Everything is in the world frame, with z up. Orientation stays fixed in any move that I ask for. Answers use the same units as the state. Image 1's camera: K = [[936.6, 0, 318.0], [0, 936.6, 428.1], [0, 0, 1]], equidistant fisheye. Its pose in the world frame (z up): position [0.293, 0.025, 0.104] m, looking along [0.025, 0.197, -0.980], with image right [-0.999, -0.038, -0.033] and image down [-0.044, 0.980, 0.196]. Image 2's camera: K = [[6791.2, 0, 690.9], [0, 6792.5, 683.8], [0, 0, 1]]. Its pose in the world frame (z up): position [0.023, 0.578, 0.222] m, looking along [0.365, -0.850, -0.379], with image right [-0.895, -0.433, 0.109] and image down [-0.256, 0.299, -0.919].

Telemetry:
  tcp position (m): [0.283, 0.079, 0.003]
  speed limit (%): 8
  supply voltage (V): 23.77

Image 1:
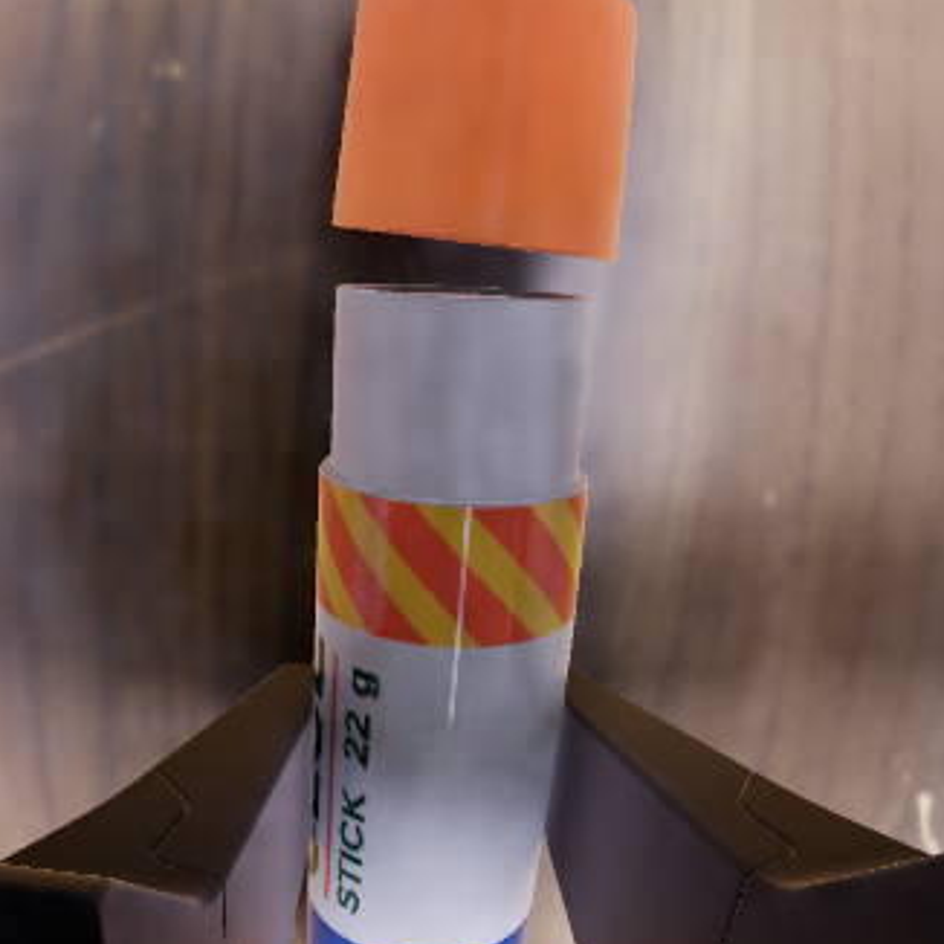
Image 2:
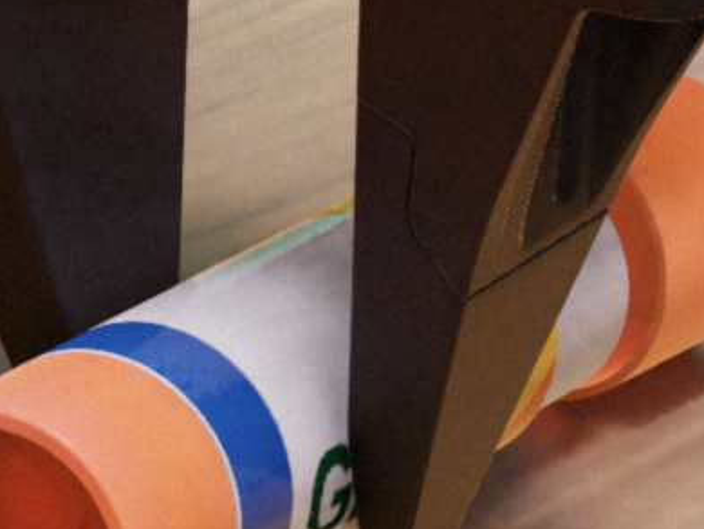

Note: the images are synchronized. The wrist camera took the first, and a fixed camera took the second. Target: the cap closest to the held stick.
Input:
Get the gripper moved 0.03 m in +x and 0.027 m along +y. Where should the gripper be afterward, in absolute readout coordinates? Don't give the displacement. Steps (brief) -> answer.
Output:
Now at [0.283, 0.079, 0.003]
Move by [0.030, 0.027, 0.000]
x: 0.283 + 0.030 = 0.313
y: 0.079 + 0.027 = 0.106
z: 0.003 + 0.000 = 0.003
Answer: [0.313, 0.106, 0.003]
